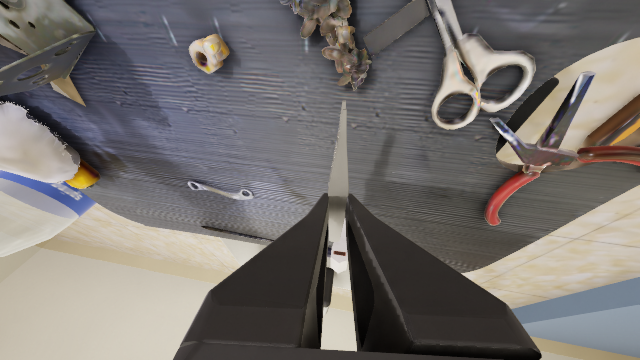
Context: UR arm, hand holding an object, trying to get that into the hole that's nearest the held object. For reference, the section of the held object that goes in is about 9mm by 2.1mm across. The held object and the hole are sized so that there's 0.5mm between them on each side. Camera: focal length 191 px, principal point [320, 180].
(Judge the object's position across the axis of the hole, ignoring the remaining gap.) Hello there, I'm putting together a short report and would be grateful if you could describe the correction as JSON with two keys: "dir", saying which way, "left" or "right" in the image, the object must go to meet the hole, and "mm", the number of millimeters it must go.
{"dir": "right", "mm": 5.1}

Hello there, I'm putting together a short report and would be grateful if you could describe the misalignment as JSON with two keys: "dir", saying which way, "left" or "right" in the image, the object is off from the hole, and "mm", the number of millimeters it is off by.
{"dir": "left", "mm": 5.1}

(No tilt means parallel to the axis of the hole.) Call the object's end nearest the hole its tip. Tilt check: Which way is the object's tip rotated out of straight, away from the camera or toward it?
The tip is rotated 5° away from the camera.

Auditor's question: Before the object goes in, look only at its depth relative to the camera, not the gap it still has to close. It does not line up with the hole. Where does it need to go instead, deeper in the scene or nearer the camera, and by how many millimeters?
Deeper in the scene, 3.0 mm

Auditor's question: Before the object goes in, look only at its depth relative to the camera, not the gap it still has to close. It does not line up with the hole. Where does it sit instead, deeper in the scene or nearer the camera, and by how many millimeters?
Nearer the camera, 3.0 mm

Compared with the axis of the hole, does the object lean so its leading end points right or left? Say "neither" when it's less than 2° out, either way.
neither

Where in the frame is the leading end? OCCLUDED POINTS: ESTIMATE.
[334, 240]

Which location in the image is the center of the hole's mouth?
[339, 253]

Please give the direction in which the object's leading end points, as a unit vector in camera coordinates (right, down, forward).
[0.03, 0.62, 0.78]

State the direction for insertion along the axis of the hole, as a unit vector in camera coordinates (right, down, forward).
[0.04, 0.69, 0.72]

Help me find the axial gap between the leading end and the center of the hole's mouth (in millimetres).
29.9

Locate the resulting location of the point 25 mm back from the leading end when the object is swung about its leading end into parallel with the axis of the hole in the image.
[335, 224]

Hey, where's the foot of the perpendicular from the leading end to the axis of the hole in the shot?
[341, 237]

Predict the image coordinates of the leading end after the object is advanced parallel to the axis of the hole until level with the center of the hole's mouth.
[333, 255]

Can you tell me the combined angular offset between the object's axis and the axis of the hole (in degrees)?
5
